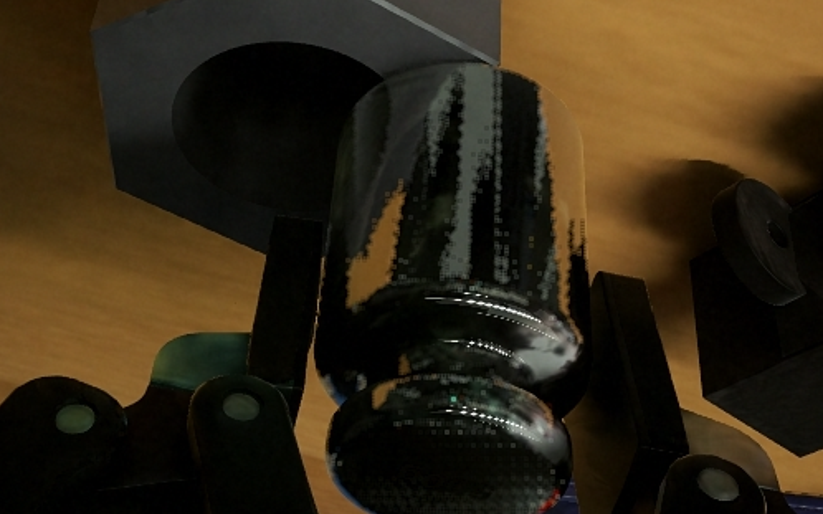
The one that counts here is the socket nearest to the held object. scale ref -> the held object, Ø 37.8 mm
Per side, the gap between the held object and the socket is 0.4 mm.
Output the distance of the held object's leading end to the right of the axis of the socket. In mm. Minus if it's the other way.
27

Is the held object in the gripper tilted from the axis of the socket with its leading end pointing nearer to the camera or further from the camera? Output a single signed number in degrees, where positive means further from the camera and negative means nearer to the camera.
2

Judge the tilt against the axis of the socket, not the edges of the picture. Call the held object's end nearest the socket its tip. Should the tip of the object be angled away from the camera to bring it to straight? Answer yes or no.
no
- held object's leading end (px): (458, 148)
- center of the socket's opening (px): (291, 132)
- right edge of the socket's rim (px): (412, 143)
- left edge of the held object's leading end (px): (339, 138)
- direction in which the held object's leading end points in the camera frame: [0.12, -0.77, 0.63]
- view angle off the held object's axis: 45°

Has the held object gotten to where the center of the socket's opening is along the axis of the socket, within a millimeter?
yes
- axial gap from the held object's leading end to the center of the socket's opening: 1 mm
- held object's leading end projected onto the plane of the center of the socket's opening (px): (459, 146)
